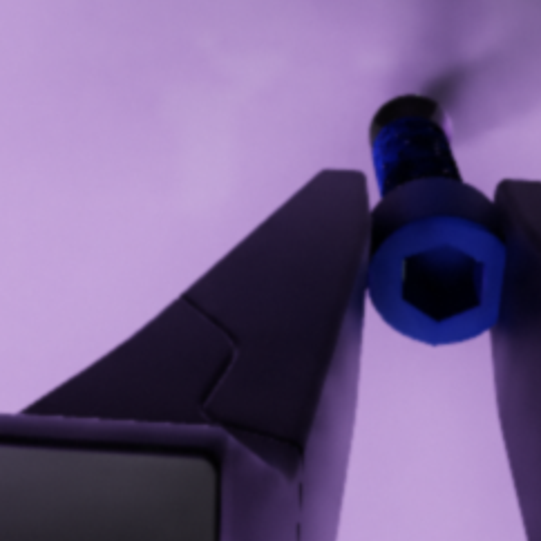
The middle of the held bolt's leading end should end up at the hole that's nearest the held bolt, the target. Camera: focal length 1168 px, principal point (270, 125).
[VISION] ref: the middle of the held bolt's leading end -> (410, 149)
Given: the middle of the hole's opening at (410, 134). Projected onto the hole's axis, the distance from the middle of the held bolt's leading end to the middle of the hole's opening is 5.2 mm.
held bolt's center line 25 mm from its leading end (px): (426, 264)
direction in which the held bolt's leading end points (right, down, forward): [0.06, -0.38, 0.92]
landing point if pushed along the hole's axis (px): (406, 134)

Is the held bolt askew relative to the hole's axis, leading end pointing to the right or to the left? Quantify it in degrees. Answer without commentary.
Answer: right, 2 degrees

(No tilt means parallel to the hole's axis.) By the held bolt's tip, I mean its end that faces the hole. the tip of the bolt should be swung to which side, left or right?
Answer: left

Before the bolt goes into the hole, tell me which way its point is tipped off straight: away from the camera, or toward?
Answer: Toward

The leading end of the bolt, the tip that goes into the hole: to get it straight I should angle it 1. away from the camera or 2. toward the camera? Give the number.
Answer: 1
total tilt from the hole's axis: 5 degrees
